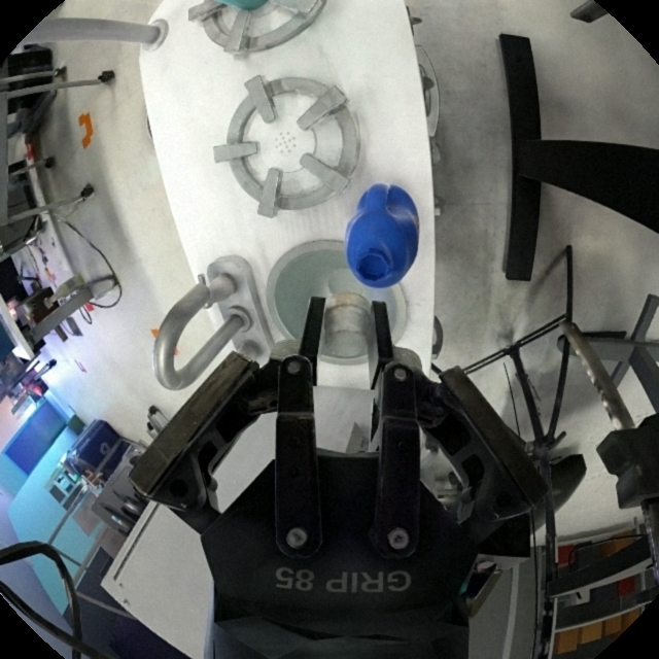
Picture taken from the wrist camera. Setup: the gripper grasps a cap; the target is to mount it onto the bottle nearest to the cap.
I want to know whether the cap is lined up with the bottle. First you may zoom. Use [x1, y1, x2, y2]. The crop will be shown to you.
[270, 220, 420, 370]
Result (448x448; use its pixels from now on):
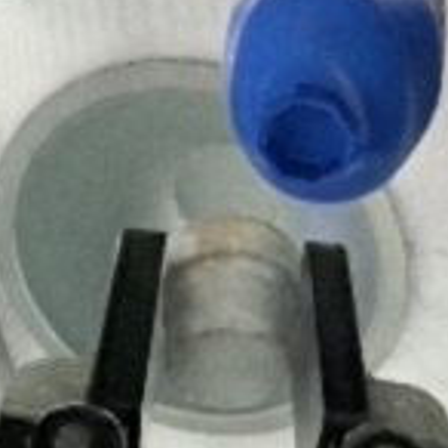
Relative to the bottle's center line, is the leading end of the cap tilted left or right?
left
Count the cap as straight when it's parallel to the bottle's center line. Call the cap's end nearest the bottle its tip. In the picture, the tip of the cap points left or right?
left
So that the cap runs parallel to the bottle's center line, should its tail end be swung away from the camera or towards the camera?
towards
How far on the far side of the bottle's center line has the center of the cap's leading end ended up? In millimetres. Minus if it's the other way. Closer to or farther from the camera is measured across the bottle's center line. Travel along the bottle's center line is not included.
12
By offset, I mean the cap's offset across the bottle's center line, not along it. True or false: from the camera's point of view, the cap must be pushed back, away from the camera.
False
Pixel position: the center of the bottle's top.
[305, 143]
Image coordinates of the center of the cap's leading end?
[230, 269]
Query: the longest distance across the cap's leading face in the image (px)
145 px
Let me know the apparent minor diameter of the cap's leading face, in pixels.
110 px
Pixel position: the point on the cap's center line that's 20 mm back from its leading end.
[227, 355]
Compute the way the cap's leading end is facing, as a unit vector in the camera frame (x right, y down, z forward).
[0.07, -0.70, 0.71]
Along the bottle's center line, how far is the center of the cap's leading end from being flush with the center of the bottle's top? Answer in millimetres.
33 mm
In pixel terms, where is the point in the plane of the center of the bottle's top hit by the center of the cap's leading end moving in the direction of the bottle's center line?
[267, 184]
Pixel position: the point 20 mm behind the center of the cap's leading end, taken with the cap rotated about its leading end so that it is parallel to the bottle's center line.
[199, 337]
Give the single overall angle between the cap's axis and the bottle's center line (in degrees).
15°
